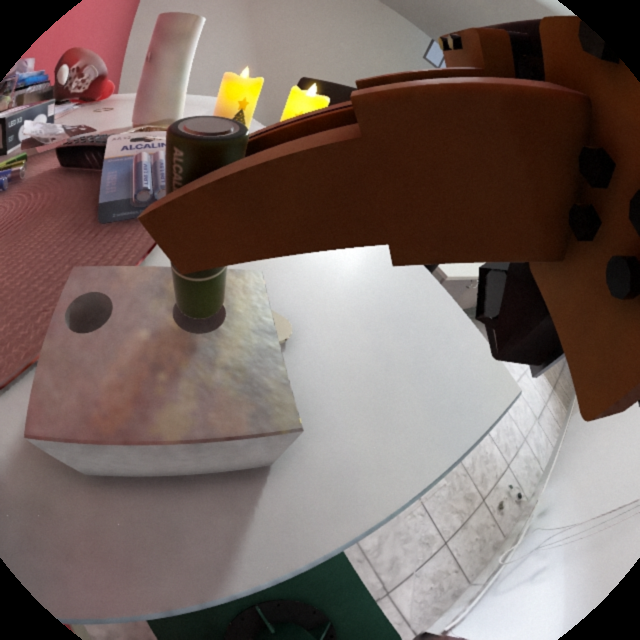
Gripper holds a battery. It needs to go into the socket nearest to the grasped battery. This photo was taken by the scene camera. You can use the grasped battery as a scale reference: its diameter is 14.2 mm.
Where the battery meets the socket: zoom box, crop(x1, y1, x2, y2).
crop(120, 130, 400, 410)
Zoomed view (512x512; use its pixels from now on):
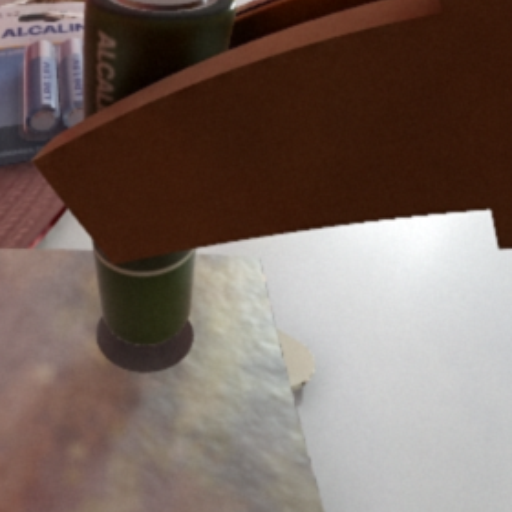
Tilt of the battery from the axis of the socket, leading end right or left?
right
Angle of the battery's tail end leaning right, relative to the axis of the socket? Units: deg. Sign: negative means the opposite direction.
-3.2
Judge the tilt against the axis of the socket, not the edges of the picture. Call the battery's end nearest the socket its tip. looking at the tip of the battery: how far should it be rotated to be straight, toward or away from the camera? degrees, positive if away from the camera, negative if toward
-8.9°
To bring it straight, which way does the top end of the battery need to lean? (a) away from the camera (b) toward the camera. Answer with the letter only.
a
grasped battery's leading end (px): [146, 314]
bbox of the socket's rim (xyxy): [95, 297, 193, 372]
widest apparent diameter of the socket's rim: 97 px
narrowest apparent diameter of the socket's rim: 74 px
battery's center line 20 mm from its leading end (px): [145, 222]
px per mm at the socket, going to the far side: 4.6
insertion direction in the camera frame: [-0.34, 0.65, 0.68]
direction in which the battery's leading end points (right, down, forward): [-0.33, 0.53, 0.78]
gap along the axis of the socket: 3.7 mm
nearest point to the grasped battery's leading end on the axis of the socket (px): [145, 316]
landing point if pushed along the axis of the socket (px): [145, 329]
